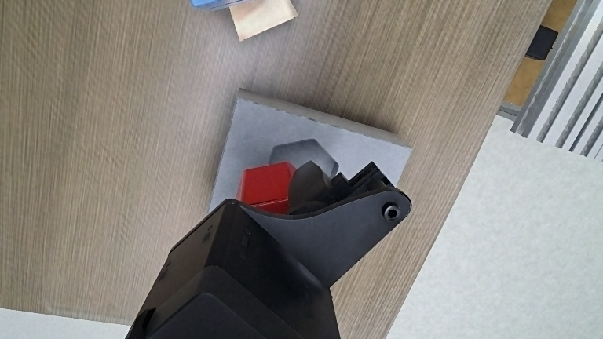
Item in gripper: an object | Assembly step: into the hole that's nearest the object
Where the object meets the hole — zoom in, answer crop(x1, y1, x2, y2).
crop(200, 60, 450, 310)
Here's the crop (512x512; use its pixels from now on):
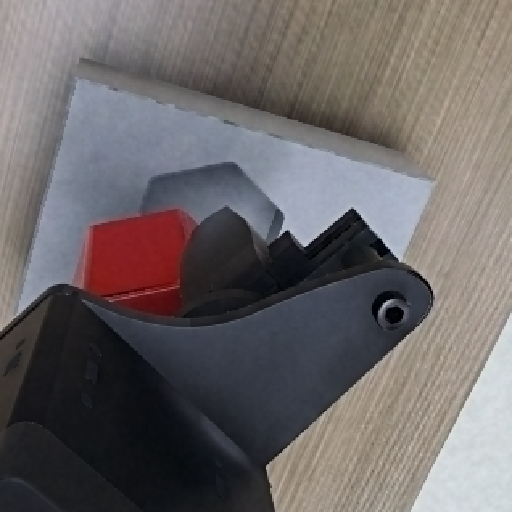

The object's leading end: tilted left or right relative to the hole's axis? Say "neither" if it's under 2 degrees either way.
neither

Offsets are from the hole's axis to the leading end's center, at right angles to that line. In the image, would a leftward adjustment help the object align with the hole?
No

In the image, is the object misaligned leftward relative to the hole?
Yes

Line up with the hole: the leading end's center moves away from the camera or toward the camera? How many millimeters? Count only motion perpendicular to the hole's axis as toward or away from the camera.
1 mm toward

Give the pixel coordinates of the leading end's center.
[153, 287]

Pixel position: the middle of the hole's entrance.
[206, 235]

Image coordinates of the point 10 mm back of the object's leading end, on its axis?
[155, 305]

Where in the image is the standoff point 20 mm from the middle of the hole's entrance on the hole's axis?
[214, 264]

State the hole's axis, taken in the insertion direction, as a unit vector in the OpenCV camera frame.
[-0.11, -0.37, 0.92]

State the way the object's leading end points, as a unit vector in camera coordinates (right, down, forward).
[-0.11, -0.37, 0.92]

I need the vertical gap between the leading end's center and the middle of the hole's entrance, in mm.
25

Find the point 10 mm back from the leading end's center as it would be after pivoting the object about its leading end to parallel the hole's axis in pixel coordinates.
[155, 305]

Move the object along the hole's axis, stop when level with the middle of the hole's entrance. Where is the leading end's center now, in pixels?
[149, 247]

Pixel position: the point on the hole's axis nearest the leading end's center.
[216, 273]
